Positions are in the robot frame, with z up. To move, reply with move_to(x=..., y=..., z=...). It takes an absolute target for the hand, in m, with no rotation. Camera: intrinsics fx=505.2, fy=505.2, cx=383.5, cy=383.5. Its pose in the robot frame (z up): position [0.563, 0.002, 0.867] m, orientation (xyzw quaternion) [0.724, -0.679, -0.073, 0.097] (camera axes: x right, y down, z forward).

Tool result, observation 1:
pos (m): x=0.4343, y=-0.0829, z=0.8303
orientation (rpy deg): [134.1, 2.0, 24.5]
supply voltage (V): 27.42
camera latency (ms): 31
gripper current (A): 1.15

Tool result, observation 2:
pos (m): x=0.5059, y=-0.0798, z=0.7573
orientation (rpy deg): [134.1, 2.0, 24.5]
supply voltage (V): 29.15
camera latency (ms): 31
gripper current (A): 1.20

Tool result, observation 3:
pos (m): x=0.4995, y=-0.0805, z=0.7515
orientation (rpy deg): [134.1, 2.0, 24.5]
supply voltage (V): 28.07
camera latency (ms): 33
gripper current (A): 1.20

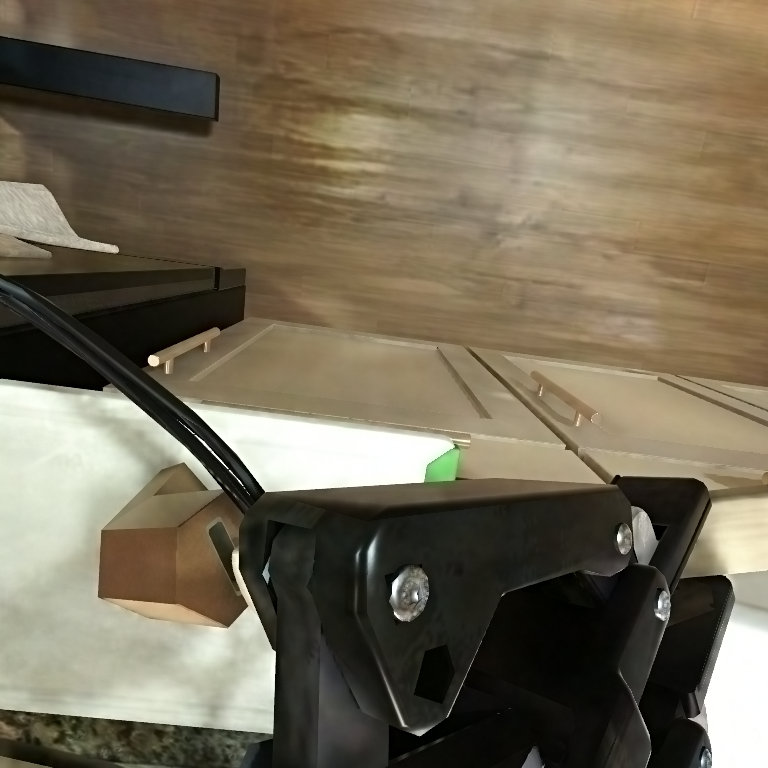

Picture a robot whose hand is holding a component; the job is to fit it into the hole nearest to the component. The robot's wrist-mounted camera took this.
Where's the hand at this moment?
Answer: x=0.4995, y=-0.0805, z=0.7515
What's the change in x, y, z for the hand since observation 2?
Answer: x=-0.0064, y=-0.0007, z=-0.0058
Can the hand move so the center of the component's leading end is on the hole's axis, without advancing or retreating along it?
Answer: move_to(x=0.5052, y=-0.0822, z=0.7447)
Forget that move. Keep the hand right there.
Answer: move_to(x=0.4995, y=-0.0805, z=0.7515)
